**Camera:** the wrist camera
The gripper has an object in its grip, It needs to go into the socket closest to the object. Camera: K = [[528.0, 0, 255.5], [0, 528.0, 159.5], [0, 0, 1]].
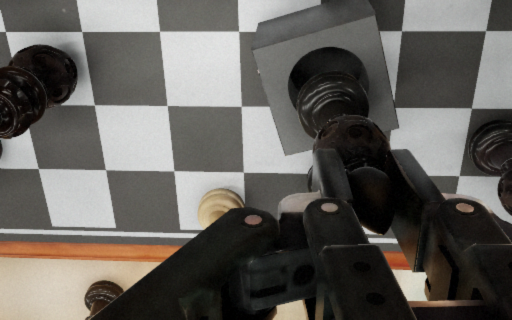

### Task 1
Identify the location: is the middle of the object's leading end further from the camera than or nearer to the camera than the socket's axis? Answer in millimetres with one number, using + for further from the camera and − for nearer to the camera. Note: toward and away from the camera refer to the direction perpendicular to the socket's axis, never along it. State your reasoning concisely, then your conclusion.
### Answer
Leading end at [329, 102], socket at [328, 87]
Gap along the axis ≈ 0.9 mm
Pushed straight in, it lands at [329, 101]
Its miss has a component of 14.5 px further from the camera
Scale that way ≈ 2.24 px/mm
Offset = 14.5 / 2.24 = 6.5 mm
=> 6.5
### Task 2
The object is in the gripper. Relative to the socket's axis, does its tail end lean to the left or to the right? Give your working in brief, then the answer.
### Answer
Leading end at [329, 102]
50 mm back along its center line: [351, 160]
If it were straight, that would be at [338, 157]
The difference has a component of 13.3 px to the right
At about 3.0 px/mm, that's 13.3 / 3.0 = 4.4 mm
Its tail end leans asin(4.4 / 50) = 5° that way, so its leading end points to the left
=> Right
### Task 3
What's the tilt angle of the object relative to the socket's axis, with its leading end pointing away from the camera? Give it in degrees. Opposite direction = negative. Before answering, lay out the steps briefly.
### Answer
If it were straight, the object would be seen about 22° from end-on
It's seen about 25° from end-on
Its tail end leans 25 - 22 = 3° further from the camera, so its leading end points nearer to the camera
=> -3
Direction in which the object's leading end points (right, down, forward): [-0.03, -0.49, 0.87]
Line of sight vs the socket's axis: 20 degrees
